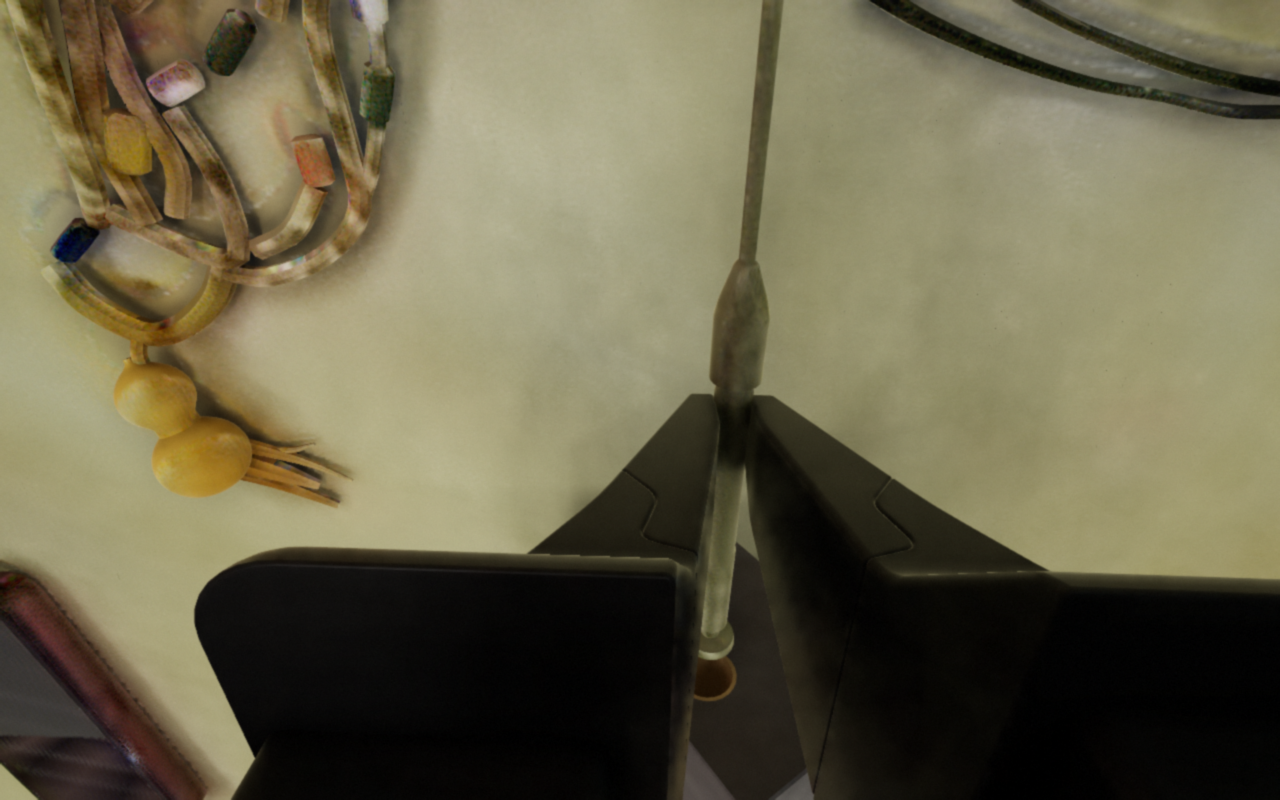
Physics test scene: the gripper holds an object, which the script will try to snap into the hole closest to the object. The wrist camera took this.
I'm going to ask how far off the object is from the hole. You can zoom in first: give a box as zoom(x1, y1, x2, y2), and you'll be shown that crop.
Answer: zoom(600, 500, 850, 750)
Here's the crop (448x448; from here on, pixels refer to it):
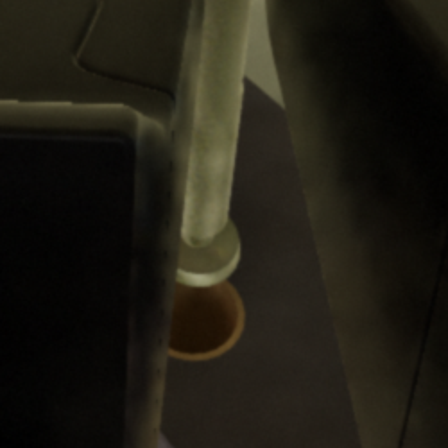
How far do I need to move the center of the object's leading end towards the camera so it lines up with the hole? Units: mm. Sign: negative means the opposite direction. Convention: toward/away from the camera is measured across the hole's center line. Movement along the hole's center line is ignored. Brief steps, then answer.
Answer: Leading end at (195, 256), hole at (189, 310)
Gap along the axis ≈ 12.5 mm
Pushed straight in, it lands at (189, 320)
Its miss has a component of 10.2 px nearer to the camera
Scale that way ≈ 6.71 px/mm
Offset = 10.2 / 6.71 = 1.5 mm
Answer: -1.5
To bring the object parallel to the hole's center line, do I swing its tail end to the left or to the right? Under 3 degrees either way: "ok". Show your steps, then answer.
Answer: Leading end at (195, 256)
30 mm back along its center line: (211, 90)
If it were straight, that would be at (210, 74)
The difference has a component of 2.2 px to the right
At about 9.22 px/mm, that's 2.2 / 9.22 = 0.2 mm
Its tail end leans asin(0.2 / 30) = 0° that way
Answer: ok
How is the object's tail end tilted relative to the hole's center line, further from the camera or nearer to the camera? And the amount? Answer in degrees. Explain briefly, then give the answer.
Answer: Leading end at (195, 256)
30 mm back along its center line: (211, 90)
If it were straight, that would be at (210, 74)
The difference has a component of 15.7 px nearer to the camera
At about 6.34 px/mm, that's 15.7 / 6.34 = 2.5 mm
Its tail end leans asin(2.5 / 30) = 5° that way, so its leading end points further from the camera
Answer: 5 degrees nearer
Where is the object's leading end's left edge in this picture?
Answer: (154, 250)
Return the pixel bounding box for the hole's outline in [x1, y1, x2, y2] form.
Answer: [141, 269, 237, 354]
